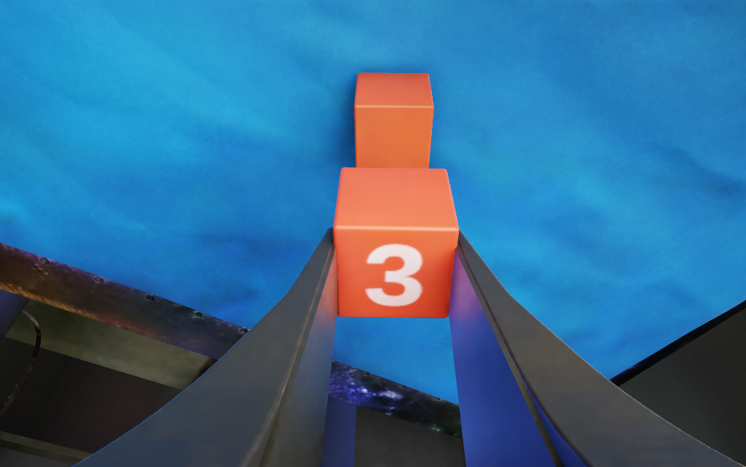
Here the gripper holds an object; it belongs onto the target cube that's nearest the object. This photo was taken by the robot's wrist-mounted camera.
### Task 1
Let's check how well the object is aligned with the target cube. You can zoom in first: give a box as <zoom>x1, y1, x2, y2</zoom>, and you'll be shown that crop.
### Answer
<zoom>200, 0, 590, 390</zoom>
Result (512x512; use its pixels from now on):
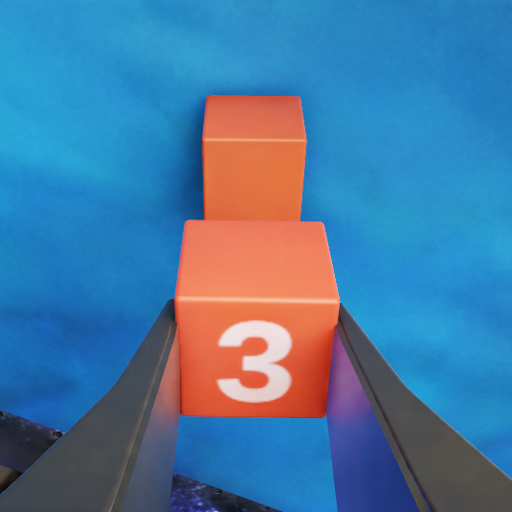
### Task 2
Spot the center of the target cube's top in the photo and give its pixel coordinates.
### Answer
(253, 185)
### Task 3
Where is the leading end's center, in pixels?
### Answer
(252, 277)
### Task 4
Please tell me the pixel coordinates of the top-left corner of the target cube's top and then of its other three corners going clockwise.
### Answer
(201, 138), (307, 139), (300, 228), (203, 226)
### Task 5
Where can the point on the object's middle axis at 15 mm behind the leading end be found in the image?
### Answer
(253, 317)
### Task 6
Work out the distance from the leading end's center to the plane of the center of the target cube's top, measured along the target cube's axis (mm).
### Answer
55 mm
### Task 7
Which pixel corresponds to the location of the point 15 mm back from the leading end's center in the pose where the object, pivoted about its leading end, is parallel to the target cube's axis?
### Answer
(252, 322)
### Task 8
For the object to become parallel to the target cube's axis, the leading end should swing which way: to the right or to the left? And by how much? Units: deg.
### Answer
0 degrees
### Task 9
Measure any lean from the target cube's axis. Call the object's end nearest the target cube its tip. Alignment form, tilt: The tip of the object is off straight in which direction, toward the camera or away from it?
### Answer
The tip is off straight by 5° away from the camera.
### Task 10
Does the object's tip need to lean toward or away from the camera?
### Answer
It needs to lean toward the camera.
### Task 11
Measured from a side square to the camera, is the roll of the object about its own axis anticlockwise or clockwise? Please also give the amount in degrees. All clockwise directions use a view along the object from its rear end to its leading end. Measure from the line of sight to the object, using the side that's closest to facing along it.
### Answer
clockwise, 3 degrees
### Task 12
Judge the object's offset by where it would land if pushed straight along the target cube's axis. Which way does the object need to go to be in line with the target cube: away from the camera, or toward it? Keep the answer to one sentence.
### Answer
It needs to go away from the camera.
